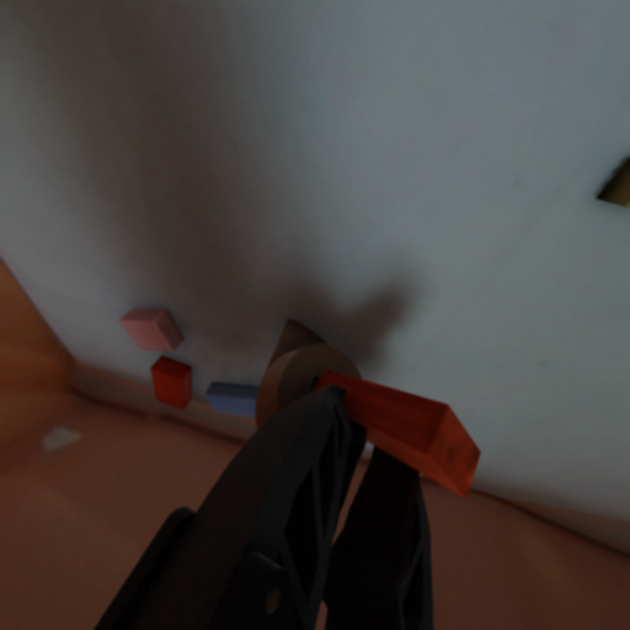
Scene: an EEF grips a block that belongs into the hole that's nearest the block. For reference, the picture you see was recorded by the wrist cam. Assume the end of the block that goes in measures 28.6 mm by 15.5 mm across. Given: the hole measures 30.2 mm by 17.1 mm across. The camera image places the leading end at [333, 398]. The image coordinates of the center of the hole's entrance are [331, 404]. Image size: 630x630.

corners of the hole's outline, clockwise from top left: [314, 374], [353, 402], [347, 434], [304, 407]
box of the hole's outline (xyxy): [304, 374, 353, 434]
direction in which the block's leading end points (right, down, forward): [-0.54, 0.02, 0.84]
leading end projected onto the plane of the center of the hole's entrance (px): [328, 398]
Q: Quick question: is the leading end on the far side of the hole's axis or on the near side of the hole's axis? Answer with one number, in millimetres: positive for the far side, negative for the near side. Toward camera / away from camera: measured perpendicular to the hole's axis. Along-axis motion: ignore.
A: -1
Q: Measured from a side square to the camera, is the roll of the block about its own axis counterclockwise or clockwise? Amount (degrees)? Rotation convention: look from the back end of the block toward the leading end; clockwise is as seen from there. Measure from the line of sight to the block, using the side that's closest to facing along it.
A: clockwise, 17°
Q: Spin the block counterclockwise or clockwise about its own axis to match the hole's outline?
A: counterclockwise
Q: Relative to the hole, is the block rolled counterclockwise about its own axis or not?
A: no
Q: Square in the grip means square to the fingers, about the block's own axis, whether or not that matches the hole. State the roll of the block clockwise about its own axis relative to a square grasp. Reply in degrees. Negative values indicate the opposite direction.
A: -2
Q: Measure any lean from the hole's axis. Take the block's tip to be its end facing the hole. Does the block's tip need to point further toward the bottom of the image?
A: Yes
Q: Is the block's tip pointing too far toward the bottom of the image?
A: No
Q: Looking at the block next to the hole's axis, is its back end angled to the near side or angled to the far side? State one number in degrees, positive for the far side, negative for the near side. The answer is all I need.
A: -8
